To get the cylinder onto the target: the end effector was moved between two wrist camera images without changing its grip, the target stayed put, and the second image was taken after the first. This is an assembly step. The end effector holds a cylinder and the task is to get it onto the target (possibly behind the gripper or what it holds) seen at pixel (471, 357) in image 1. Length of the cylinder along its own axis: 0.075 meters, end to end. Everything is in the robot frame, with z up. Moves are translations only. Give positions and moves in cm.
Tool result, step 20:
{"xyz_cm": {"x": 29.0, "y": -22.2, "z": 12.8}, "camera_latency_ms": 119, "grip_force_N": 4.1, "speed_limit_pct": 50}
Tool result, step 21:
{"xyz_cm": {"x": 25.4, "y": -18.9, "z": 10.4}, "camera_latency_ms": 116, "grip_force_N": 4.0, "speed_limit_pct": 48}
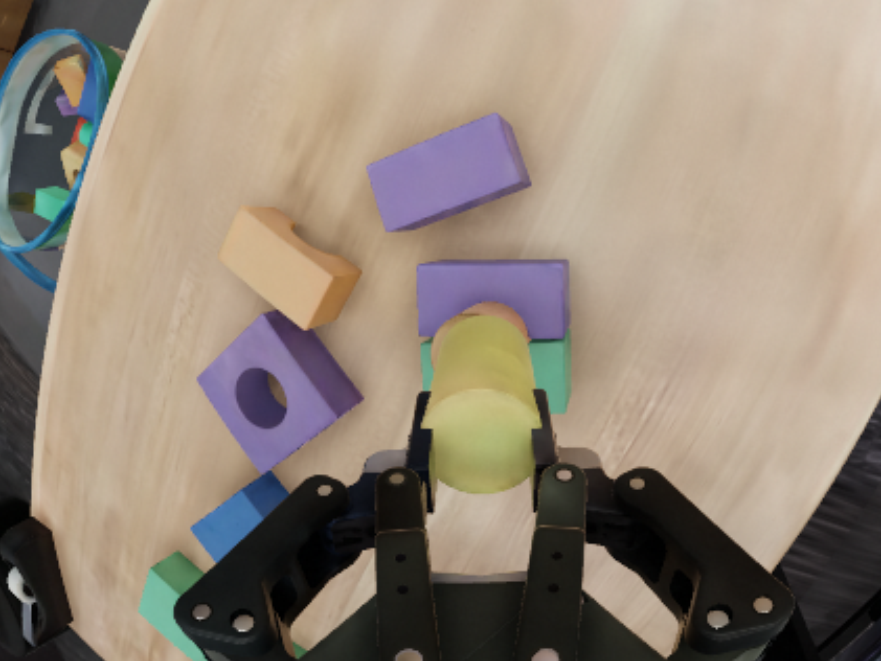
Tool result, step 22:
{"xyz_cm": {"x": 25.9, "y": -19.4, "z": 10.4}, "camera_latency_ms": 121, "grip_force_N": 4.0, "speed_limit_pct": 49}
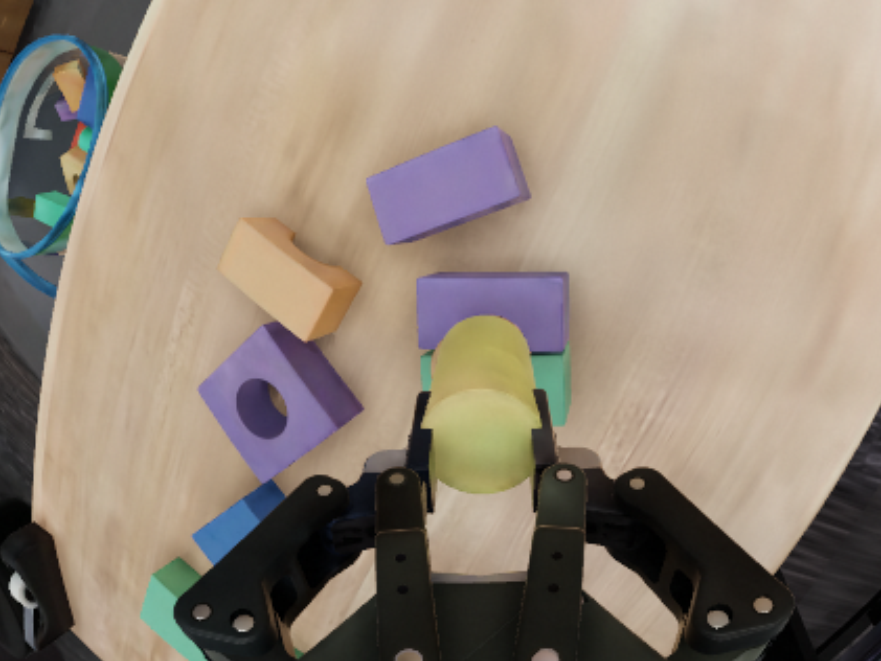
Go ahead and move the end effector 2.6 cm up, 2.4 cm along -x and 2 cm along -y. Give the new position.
{"x": 23.5, "y": -21.4, "z": 13.0}
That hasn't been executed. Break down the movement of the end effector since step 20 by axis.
{"x": -3.1, "y": 2.8, "z": -2.4}
